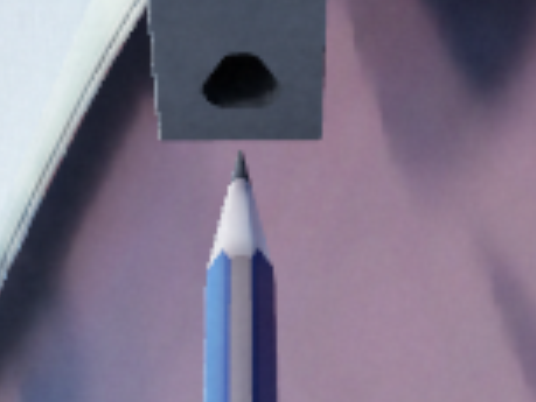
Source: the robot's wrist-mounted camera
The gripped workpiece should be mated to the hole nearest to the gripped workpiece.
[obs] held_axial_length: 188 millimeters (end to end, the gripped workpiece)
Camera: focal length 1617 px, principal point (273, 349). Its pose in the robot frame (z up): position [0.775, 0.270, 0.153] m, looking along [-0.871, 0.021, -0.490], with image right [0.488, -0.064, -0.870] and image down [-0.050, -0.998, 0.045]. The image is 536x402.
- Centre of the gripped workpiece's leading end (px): (240, 152)
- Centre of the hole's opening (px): (241, 84)
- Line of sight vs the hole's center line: 46°
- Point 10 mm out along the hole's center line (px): (241, 151)
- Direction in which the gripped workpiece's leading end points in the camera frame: [-0.02, -0.73, 0.68]
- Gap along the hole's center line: 6.1 mm
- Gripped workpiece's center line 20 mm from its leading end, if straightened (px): (239, 294)
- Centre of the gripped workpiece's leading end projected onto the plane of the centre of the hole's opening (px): (240, 112)
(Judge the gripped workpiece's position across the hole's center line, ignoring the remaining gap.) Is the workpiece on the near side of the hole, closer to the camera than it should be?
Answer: No
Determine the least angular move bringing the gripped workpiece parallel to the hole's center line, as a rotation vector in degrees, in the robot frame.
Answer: [4, -1, -7]
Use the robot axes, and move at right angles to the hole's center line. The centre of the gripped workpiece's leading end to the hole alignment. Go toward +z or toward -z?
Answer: +z
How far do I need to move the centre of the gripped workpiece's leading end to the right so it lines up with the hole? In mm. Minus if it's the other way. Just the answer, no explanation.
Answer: 0.1
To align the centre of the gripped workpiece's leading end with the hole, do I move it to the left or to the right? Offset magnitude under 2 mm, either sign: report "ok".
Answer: ok
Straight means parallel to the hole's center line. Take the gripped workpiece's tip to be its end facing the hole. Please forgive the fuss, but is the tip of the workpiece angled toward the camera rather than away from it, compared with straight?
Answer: No
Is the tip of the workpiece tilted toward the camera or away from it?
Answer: away
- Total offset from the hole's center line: 4.7 mm
